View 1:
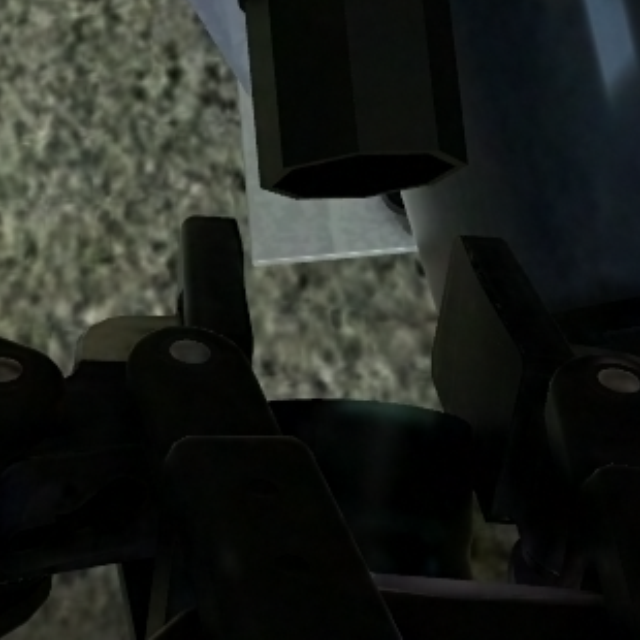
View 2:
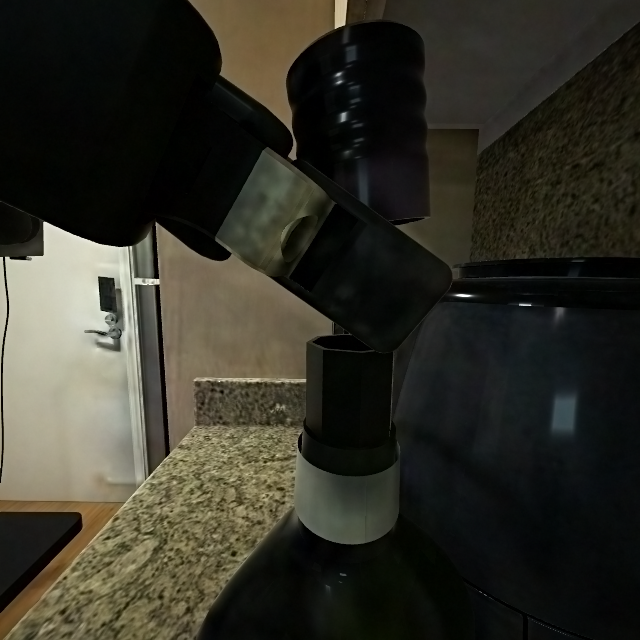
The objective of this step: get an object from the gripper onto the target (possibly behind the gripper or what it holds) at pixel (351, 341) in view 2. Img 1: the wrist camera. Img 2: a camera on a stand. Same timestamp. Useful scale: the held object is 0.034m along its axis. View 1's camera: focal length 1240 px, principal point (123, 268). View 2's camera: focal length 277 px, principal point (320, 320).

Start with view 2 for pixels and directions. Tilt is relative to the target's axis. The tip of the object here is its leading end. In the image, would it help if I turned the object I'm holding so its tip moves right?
No

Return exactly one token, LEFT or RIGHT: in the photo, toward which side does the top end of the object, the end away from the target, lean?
LEFT

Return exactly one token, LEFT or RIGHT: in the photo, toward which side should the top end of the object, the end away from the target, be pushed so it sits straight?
RIGHT

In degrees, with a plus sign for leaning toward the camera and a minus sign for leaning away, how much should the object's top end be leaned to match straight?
-8°

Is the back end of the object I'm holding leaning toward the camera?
Yes.

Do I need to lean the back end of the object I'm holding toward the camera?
No.

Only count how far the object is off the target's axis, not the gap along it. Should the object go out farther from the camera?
Yes

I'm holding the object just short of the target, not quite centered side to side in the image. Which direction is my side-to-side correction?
Leftward.
